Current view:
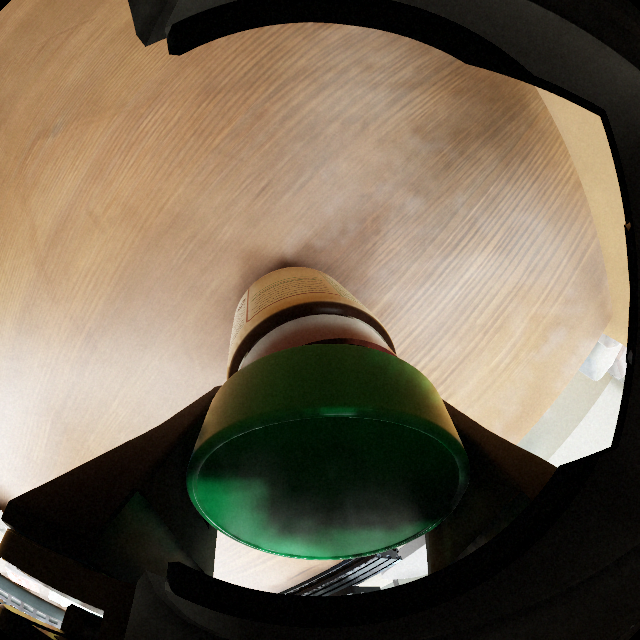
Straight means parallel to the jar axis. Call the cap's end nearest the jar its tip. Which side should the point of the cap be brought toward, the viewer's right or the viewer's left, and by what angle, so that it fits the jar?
The viewer's left, 12°

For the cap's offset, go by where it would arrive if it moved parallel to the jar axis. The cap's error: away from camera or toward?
Toward the camera.

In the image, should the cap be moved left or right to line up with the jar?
Right
